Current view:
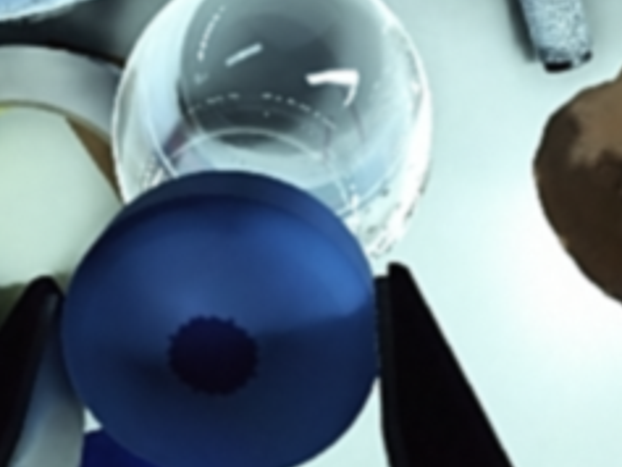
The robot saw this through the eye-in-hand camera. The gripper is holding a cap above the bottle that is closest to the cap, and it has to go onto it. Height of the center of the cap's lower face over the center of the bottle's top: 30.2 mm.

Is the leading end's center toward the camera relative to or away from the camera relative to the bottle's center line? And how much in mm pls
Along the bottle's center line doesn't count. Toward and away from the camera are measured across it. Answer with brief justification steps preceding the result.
Leading end at (230, 306), bottle at (251, 209)
Gap along the axis ≈ 30.2 mm
Pushed straight on, it lands at (251, 221)
Its miss has a component of 11.9 px away from the camera
Scale that way ≈ 6.76 px/mm
Offset = 11.9 / 6.76 = 1.8 mm
Final answer: Away, 1.8 mm
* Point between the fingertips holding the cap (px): (224, 282)
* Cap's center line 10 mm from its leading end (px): (218, 345)
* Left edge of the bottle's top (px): (137, 180)
